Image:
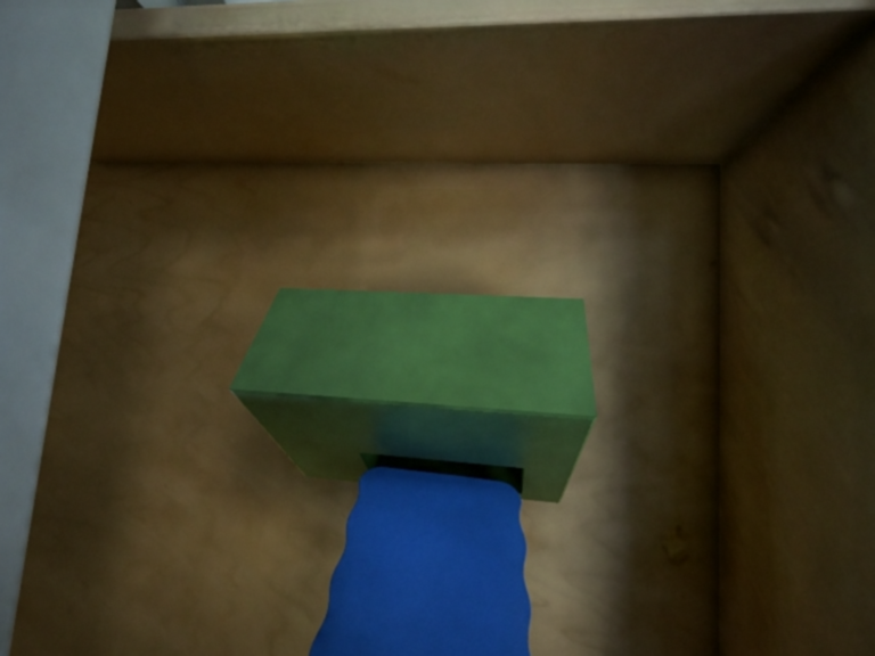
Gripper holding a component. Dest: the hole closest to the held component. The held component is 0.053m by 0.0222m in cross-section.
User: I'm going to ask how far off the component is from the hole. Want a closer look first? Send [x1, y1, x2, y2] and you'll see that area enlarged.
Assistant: [230, 316, 570, 656]
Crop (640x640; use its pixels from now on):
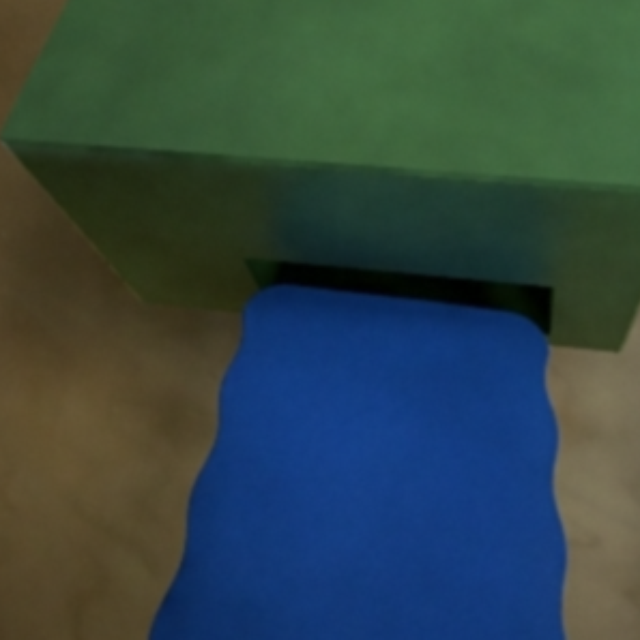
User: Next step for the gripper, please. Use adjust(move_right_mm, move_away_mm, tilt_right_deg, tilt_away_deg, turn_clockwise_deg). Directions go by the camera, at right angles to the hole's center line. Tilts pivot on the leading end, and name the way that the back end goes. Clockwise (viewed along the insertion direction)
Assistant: adjust(0.0, -5.6, -1, 18, -7)
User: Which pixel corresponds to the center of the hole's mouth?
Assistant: [401, 297]
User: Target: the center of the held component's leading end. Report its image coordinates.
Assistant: [396, 333]
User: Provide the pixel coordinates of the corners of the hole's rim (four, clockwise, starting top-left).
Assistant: [241, 257], [559, 287], [549, 335], [268, 306]
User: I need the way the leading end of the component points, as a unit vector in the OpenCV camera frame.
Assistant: [0.10, -0.55, 0.83]
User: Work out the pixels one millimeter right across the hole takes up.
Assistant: 5.6
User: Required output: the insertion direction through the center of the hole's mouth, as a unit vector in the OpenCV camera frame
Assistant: [0.13, -0.77, 0.62]
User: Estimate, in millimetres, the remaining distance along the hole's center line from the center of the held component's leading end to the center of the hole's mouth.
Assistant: 4.6 mm
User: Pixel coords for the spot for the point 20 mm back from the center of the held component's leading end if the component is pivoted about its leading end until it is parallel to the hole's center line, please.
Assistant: [381, 454]
